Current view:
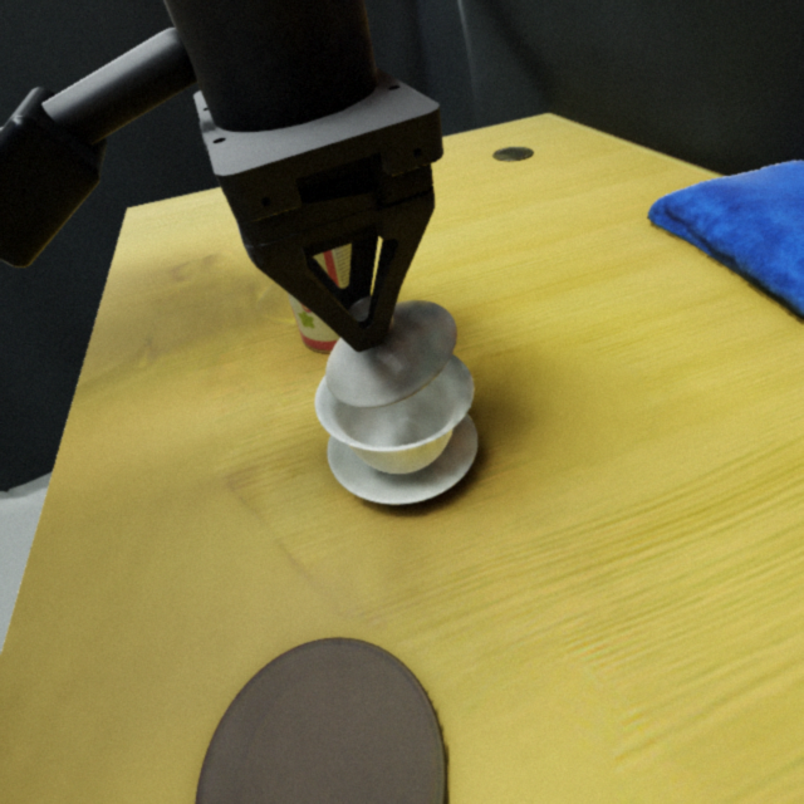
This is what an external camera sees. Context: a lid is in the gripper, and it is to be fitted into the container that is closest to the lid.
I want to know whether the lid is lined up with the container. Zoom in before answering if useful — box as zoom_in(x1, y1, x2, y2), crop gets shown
zoom_in(230, 240, 500, 510)
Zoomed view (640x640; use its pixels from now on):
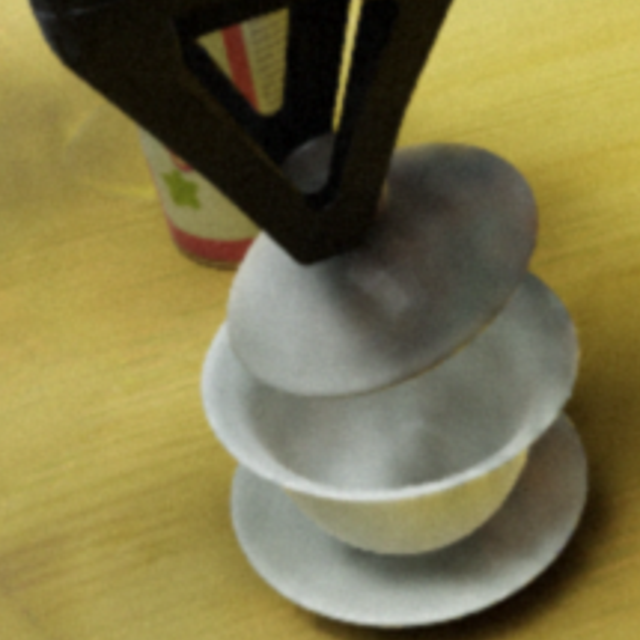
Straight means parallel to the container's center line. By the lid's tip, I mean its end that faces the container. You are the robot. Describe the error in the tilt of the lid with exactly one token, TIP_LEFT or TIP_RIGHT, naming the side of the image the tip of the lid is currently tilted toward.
TIP_RIGHT
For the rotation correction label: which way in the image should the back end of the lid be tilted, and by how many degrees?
Right, 17°
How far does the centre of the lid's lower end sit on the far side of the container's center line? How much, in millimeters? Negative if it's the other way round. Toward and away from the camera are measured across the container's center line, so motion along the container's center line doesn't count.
5
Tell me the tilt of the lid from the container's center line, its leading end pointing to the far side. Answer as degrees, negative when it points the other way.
4
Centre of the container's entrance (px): [388, 354]
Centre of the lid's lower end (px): [378, 265]
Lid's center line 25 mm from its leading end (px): [329, 184]
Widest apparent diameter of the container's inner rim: 354 px
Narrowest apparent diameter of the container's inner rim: 235 px
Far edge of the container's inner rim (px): [371, 249]
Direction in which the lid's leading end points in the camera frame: [0.38, 0.60, 0.70]
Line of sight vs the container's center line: 48 deg
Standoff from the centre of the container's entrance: 22 mm
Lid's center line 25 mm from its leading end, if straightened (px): [363, 169]
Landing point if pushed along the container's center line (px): [390, 340]
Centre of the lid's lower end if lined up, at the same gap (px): [376, 279]
